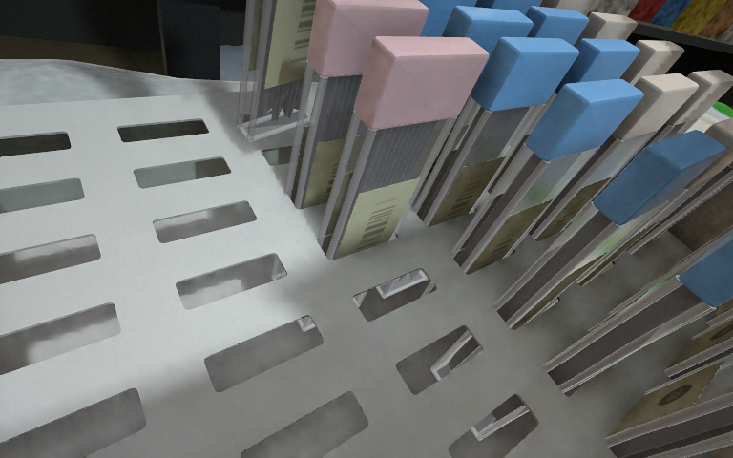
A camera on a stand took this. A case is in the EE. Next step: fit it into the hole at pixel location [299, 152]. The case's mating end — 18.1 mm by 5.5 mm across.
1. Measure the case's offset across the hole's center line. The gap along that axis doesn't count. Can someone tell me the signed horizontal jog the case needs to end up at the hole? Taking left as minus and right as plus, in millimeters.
+5.9 mm

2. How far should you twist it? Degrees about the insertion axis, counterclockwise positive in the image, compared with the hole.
-12

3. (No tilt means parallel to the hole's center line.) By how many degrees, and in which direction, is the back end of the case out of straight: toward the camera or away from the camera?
10°, toward the camera

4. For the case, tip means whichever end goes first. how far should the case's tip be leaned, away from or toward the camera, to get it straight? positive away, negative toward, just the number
-10°

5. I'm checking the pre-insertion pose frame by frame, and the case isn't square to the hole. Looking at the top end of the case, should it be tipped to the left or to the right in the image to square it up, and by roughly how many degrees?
To the left, about 3°

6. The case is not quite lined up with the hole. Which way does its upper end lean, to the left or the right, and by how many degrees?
To the right, 3°

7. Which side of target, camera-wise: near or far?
Far.
